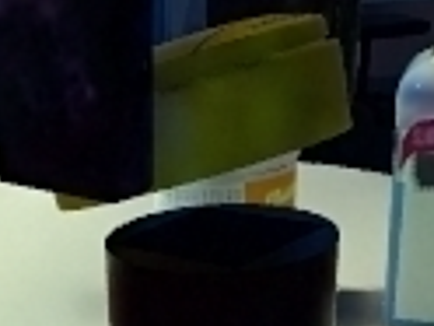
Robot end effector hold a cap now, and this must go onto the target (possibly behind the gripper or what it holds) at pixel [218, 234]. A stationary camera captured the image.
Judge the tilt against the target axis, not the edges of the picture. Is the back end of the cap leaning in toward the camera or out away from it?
away

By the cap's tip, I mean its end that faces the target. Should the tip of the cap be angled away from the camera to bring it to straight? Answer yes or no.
yes

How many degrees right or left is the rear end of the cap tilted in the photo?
12.6° left.

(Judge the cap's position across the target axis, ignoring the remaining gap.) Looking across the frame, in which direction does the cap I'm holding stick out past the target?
To the left.

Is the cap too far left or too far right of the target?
left

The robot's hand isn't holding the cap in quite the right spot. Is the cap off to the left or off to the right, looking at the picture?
It's off to the left.
